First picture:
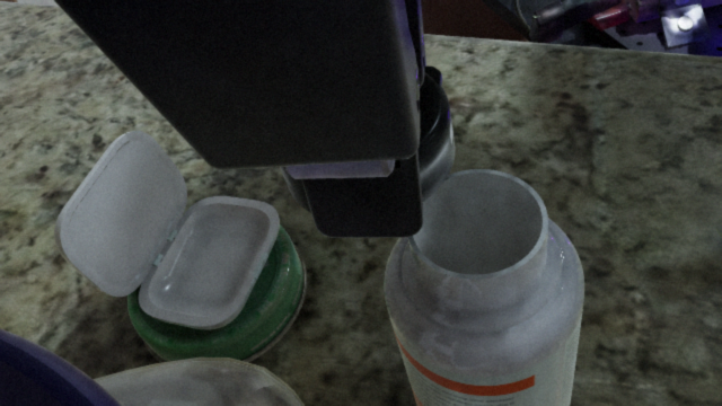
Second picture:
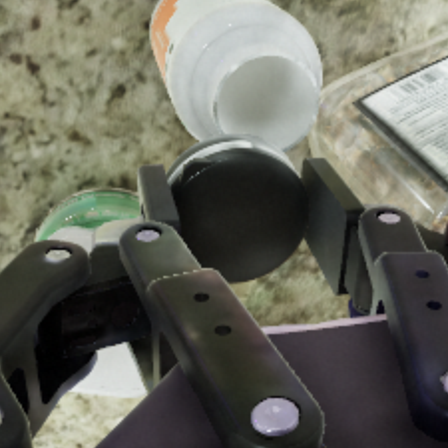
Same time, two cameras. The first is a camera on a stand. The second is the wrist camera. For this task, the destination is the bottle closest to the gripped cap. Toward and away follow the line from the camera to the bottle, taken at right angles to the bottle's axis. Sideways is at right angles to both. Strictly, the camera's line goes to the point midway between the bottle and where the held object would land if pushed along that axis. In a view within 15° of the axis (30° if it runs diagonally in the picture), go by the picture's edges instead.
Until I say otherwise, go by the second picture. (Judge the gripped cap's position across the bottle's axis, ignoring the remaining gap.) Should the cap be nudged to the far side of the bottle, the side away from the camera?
No

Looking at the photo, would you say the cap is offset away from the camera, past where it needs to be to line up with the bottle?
Yes

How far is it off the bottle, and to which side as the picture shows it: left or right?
22.5 mm to the left

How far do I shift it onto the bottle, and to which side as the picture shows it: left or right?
22.5 mm to the right

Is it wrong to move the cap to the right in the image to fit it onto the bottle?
No

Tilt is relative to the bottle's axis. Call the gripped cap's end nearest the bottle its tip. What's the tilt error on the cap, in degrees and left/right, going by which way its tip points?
2.4° right

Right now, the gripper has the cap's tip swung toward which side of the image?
Right
